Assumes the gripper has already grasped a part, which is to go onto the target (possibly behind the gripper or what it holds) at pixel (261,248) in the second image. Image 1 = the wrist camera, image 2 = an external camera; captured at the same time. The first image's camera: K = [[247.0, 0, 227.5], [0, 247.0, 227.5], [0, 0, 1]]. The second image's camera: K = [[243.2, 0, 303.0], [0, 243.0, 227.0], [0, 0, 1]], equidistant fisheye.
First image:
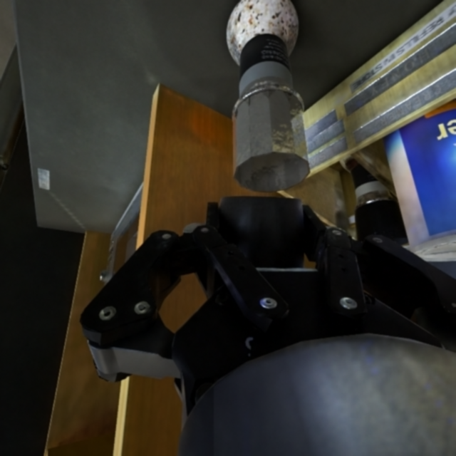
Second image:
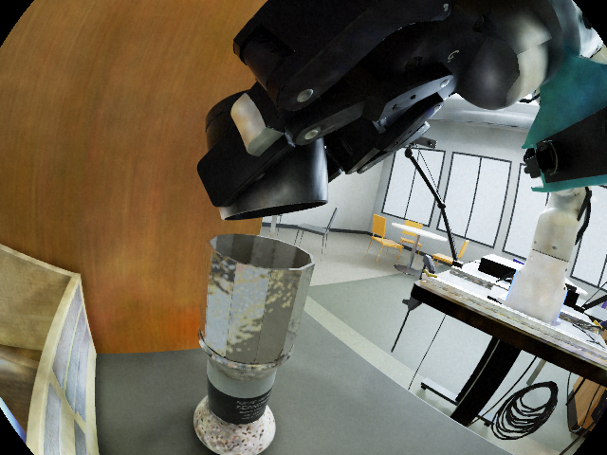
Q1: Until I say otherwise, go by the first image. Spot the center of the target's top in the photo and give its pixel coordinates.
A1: (271, 175)
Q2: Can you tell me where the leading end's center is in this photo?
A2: (260, 198)
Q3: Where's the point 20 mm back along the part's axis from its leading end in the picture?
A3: (259, 229)
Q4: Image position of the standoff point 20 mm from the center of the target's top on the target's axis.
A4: (273, 202)
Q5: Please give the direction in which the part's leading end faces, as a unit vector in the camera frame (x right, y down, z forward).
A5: [0.03, -1.00, -0.08]
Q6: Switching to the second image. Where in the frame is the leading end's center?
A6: (275, 212)
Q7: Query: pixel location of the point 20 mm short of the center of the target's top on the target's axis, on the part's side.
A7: (270, 205)
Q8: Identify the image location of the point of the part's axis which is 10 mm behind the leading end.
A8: (272, 191)
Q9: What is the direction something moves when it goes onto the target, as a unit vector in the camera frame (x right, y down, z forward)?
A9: [-0.21, 0.96, 0.17]
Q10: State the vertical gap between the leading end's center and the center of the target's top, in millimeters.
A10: 16.4
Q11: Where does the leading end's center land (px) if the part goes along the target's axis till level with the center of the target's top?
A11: (269, 245)
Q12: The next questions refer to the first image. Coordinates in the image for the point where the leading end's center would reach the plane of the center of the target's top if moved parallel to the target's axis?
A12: (258, 175)
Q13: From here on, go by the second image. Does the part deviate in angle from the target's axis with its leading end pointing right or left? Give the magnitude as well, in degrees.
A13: 21 degrees right
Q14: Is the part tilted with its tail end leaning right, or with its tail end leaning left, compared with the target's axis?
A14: Left
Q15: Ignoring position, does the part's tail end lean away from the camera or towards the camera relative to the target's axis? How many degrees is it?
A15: 13 degrees away
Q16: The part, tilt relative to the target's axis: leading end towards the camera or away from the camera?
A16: Towards
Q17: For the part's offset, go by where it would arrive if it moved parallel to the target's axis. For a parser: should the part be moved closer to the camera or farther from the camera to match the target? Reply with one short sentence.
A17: It should be moved closer to the camera.
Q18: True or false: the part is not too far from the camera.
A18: False
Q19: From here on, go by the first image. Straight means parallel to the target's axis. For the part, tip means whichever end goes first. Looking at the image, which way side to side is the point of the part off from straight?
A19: Right
